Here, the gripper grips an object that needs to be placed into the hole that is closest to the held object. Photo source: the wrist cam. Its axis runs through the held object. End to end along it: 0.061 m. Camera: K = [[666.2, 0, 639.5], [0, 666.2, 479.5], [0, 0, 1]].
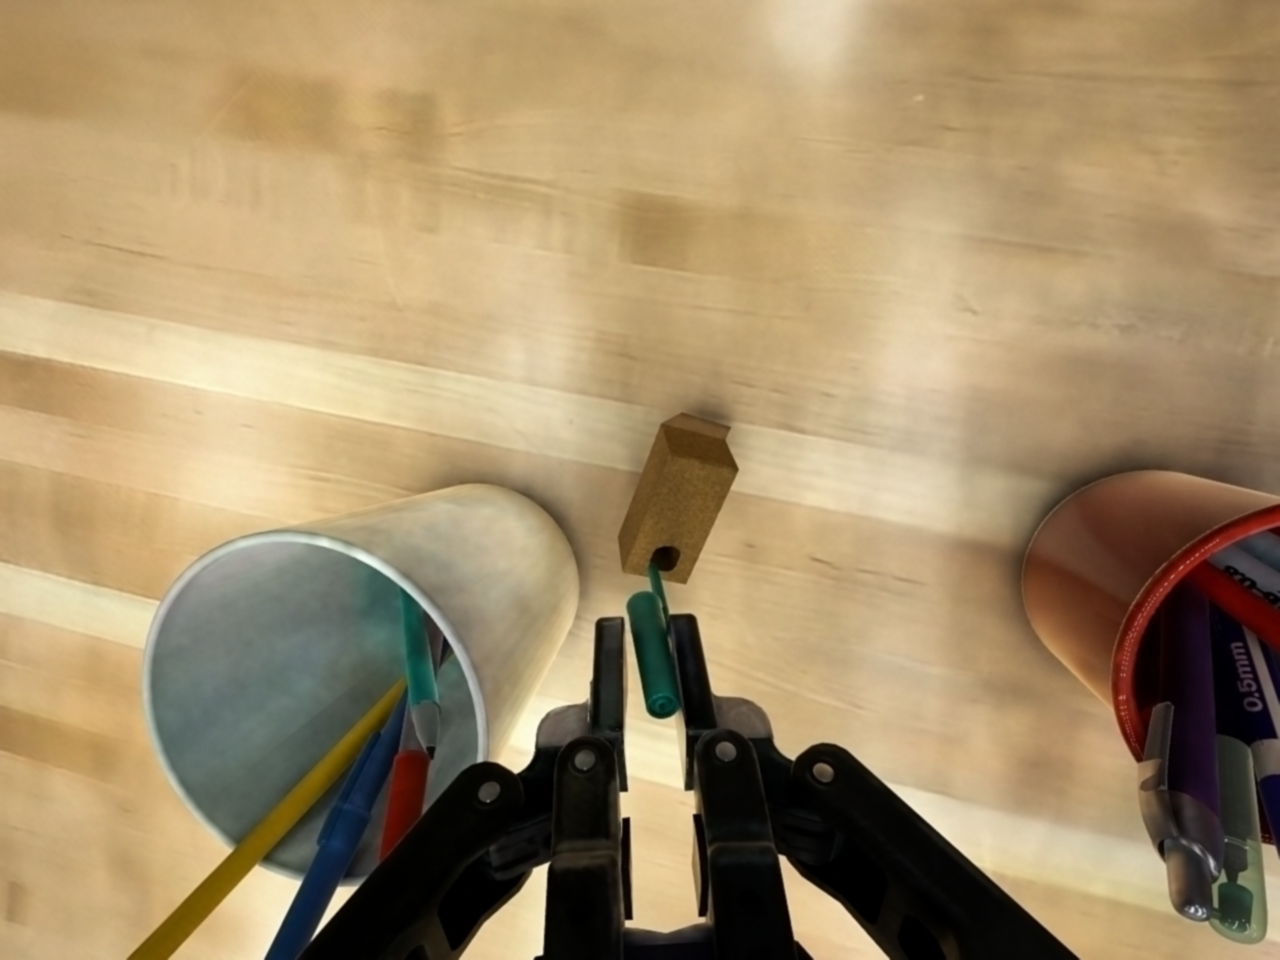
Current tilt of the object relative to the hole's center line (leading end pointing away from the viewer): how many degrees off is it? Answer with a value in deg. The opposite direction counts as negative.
7

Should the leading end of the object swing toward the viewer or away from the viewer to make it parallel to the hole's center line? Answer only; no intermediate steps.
toward

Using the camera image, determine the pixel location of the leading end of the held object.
(651, 565)

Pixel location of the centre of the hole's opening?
(665, 558)

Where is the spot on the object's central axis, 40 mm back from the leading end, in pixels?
(668, 649)

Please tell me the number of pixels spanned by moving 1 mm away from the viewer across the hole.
2.5

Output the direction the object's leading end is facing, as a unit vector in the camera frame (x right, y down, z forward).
[-0.09, -0.41, 0.91]

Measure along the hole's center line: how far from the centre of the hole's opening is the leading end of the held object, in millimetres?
2.0 mm

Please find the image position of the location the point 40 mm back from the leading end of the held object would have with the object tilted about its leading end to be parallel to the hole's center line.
(670, 662)

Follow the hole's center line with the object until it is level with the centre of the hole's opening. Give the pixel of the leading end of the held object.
(650, 561)
